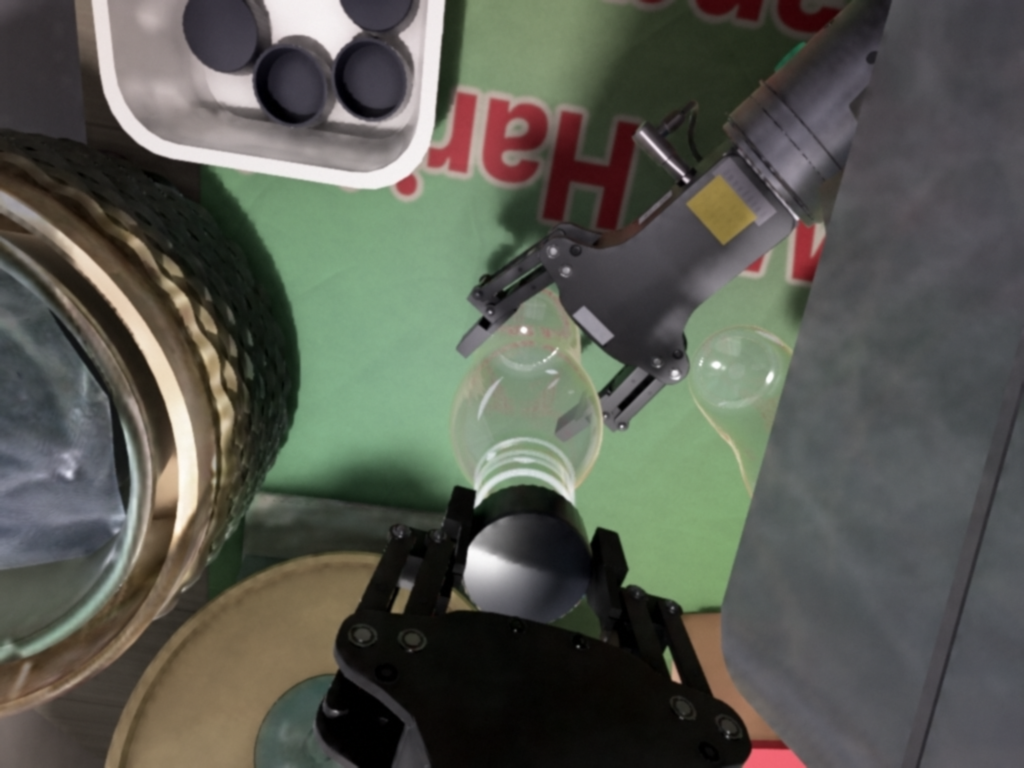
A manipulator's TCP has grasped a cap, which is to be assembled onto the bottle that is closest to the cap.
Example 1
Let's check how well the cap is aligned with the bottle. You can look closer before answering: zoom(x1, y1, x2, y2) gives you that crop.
zoom(380, 400, 620, 640)
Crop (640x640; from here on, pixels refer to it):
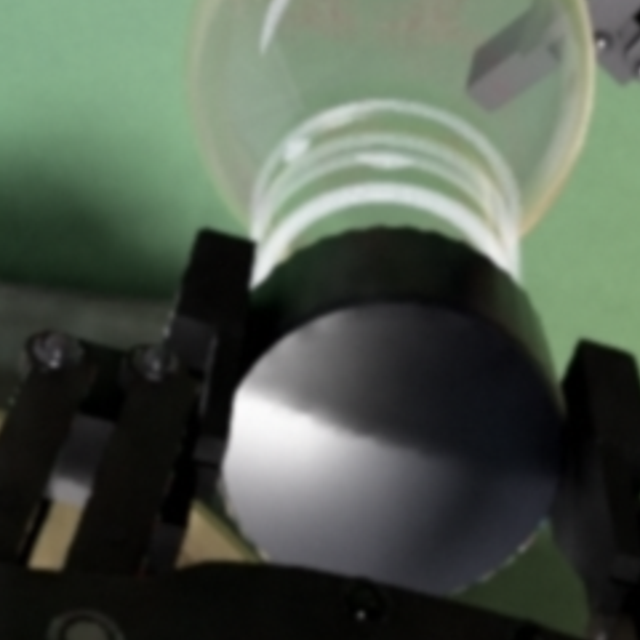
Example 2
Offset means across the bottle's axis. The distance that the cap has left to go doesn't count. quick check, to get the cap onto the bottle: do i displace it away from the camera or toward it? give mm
toward the camera, 6 mm
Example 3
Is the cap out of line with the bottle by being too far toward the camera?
No
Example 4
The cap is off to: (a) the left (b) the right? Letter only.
b
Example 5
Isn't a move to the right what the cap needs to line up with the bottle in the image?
No
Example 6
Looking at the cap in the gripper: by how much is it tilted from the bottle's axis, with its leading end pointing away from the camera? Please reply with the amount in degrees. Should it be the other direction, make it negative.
6
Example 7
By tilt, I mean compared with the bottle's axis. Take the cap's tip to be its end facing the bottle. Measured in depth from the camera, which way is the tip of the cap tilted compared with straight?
Away from the camera
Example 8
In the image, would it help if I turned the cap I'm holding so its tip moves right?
Yes
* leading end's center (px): (386, 375)
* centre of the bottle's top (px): (383, 305)
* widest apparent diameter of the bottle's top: 269 px
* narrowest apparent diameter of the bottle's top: 227 px
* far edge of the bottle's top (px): (381, 417)
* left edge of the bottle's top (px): (248, 302)
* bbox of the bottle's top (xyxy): [249, 188, 518, 416]
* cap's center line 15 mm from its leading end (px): (391, 443)
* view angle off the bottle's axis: 34°
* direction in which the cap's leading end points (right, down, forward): [-0.01, -0.27, 0.96]
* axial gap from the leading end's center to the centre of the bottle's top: 0.006 m
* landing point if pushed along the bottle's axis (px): (387, 347)
